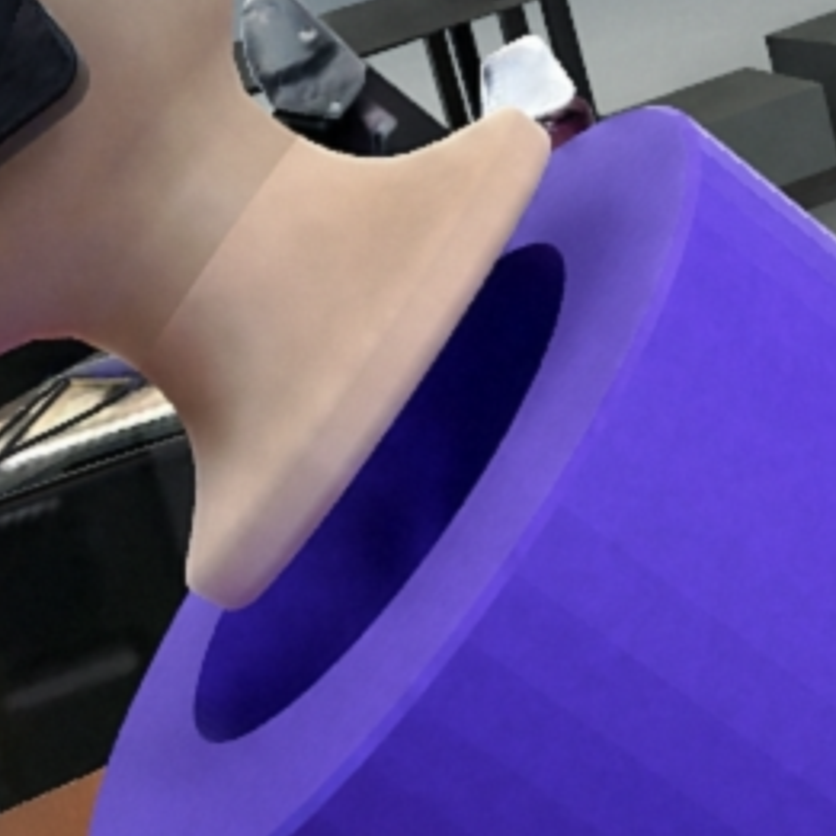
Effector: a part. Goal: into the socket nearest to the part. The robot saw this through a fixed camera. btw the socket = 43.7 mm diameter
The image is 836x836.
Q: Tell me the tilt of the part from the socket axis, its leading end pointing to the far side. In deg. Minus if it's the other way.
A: -9
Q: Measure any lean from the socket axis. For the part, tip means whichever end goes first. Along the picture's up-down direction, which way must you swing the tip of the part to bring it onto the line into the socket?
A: Downward
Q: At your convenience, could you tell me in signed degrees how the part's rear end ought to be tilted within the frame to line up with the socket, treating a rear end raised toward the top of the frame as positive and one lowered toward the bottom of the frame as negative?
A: +2°
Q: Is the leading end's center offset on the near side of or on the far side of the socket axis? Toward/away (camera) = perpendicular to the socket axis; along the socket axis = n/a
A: near side
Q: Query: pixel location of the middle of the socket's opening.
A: [375, 479]
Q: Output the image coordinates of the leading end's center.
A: [398, 371]
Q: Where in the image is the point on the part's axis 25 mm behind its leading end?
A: [107, 177]
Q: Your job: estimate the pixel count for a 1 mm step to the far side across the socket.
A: 3.4
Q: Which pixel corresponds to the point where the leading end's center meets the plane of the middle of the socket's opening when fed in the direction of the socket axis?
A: [444, 406]
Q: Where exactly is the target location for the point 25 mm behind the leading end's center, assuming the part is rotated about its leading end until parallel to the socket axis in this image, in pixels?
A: [116, 162]
